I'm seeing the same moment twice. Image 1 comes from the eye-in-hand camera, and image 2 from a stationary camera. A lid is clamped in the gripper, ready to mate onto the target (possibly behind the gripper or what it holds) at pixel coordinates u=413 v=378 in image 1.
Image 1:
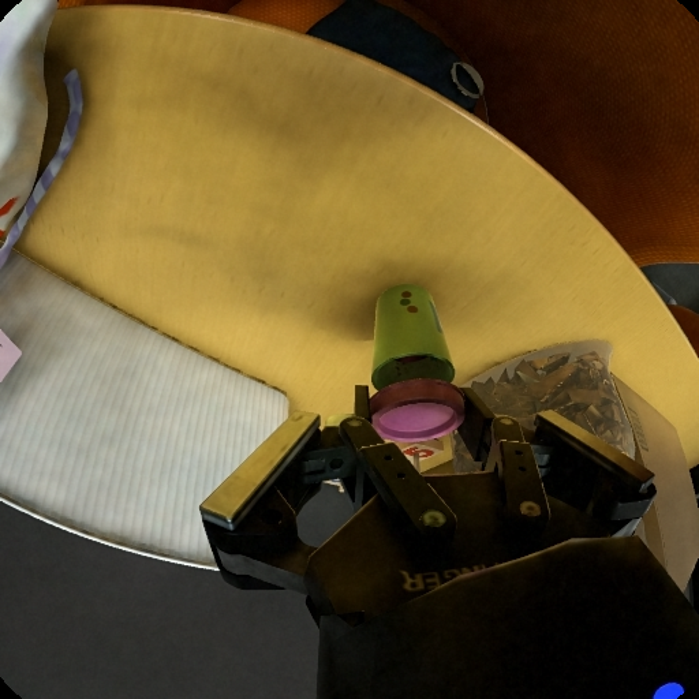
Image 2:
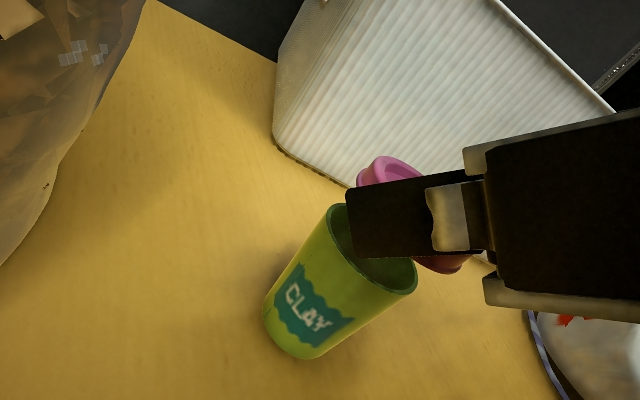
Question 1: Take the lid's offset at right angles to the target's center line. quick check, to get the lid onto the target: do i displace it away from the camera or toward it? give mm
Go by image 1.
away from the camera, 2.1 mm
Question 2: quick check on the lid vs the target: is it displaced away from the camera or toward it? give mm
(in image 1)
toward the camera, 2.1 mm
